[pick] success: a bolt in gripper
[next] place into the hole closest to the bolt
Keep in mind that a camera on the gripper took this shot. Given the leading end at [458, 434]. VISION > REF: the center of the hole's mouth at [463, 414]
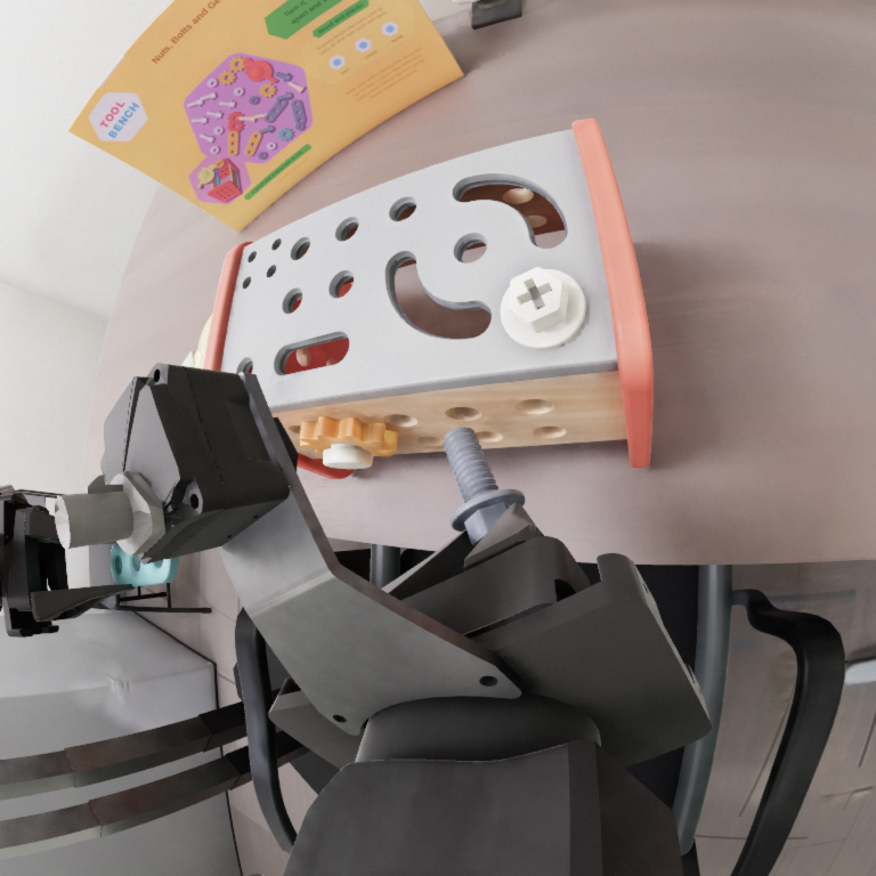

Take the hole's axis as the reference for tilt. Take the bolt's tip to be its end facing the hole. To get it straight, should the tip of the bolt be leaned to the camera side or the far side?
Lean it 14.7° to the camera side.
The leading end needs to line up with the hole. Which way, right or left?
Right
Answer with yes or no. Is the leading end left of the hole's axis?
Yes
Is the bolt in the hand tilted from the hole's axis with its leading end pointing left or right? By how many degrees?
Left, 21.8°
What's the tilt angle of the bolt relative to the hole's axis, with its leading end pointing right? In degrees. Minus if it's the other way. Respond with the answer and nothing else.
-21.8
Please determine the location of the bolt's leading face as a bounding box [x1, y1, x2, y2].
[443, 424, 473, 443]
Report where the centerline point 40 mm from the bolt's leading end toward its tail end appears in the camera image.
[488, 511]
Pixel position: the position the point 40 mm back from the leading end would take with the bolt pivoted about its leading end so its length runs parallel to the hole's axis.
[452, 521]
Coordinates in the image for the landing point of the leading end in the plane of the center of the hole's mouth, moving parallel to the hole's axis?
[459, 410]
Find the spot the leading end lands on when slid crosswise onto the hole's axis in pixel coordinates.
[461, 437]
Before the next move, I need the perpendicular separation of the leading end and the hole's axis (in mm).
4 mm
